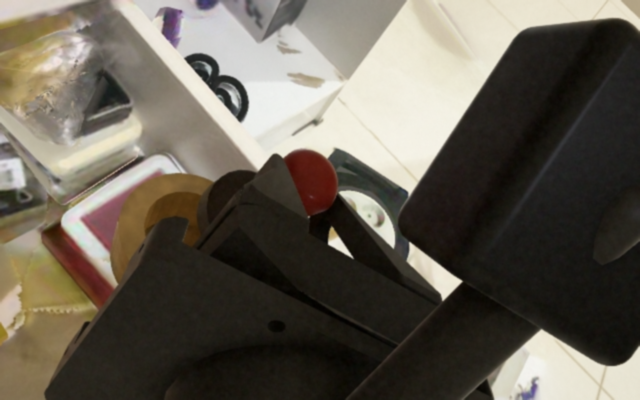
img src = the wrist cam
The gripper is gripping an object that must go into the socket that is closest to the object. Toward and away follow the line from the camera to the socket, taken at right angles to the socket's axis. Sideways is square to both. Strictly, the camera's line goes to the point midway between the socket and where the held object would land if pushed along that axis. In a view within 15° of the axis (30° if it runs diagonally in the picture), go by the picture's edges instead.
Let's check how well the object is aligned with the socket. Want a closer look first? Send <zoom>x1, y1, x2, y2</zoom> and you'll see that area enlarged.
<zoom>80, 90, 370, 380</zoom>
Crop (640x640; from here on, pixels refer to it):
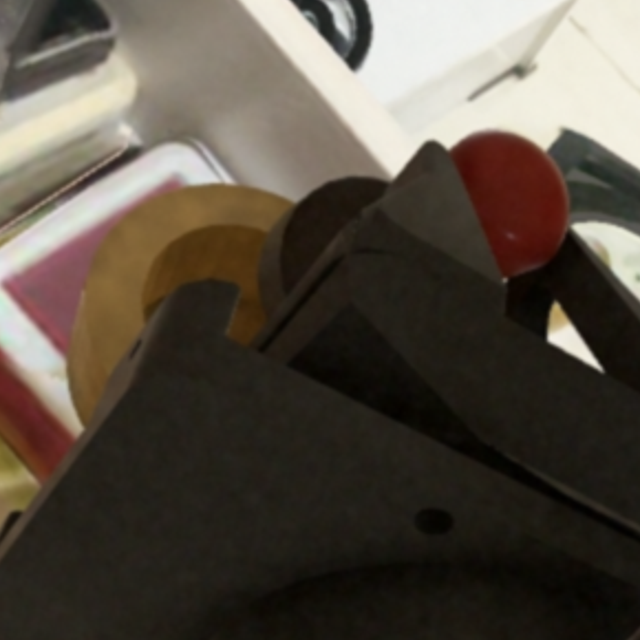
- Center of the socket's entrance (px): (239, 304)
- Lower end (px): (348, 287)
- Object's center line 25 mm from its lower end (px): (402, 257)
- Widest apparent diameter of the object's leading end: 196 px
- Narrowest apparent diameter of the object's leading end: 171 px
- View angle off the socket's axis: 29°
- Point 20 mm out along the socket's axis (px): (258, 268)
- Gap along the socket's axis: 39.5 mm
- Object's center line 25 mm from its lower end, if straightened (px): (386, 232)
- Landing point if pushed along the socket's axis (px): (300, 357)
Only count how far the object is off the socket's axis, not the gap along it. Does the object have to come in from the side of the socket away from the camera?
No
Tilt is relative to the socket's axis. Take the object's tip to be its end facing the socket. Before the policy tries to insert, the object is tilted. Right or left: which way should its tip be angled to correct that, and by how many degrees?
Right, 13 degrees
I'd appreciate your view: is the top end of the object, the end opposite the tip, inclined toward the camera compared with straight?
Yes
